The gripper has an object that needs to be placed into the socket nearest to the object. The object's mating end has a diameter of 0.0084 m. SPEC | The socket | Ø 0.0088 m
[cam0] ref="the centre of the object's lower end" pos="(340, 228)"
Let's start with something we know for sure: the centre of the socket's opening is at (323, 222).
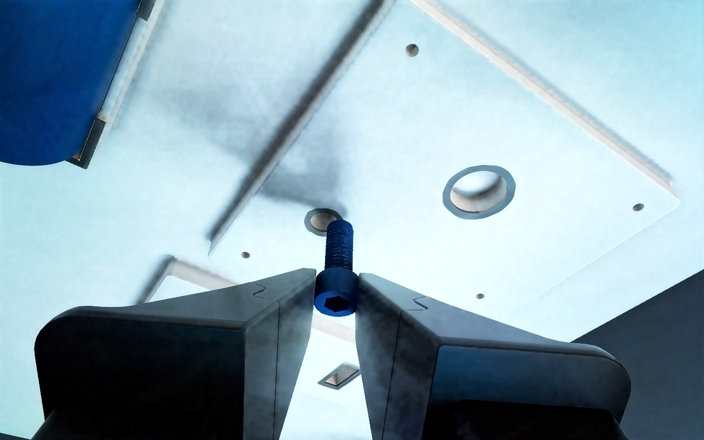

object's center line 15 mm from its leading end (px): (338, 266)
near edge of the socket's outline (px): (324, 212)
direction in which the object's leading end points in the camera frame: [0.02, -0.73, 0.68]
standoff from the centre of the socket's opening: 5.3 mm
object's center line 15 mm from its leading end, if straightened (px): (339, 265)
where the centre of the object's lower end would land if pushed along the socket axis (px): (340, 216)

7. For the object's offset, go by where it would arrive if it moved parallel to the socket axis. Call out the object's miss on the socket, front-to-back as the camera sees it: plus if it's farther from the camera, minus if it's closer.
-3.1 mm

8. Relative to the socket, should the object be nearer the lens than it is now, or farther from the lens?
Farther

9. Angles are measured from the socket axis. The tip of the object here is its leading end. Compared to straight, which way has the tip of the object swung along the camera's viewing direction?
Toward the camera

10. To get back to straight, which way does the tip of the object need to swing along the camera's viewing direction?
Away from the camera
